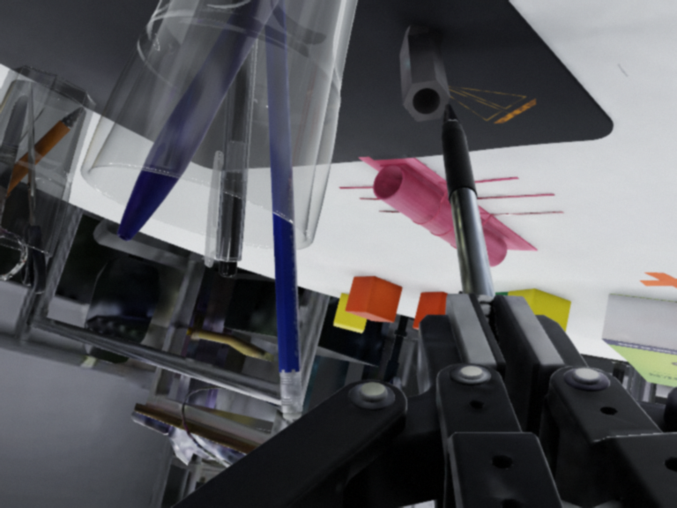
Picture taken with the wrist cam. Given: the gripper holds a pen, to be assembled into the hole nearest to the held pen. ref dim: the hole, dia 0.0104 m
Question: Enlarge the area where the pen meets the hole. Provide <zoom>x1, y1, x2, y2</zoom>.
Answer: <zoom>400, 50, 520, 170</zoom>
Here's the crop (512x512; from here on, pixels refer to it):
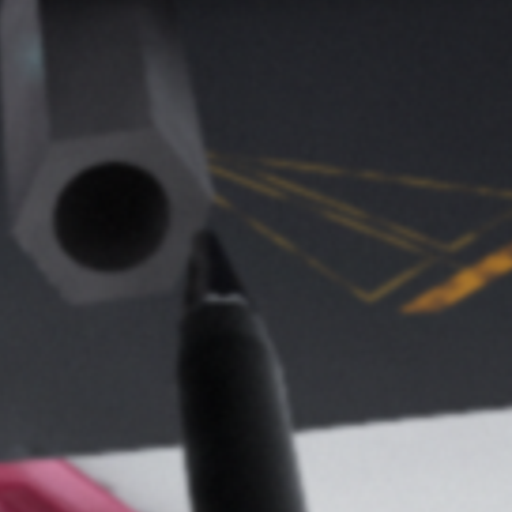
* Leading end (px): (204, 240)
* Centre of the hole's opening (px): (111, 218)
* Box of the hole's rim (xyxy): [53, 162, 170, 272]
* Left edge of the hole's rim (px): (53, 229)
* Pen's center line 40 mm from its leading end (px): (238, 448)
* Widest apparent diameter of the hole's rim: 119 px
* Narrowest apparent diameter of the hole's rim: 109 px
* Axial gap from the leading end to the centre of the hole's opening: 1.8 mm
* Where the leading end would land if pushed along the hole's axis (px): (202, 232)
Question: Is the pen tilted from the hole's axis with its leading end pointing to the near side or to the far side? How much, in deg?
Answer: Near side, 1°
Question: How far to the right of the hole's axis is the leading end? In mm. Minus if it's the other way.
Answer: +7.7
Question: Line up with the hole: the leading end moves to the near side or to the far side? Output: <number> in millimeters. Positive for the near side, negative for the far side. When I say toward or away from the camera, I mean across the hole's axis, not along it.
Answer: +3.0
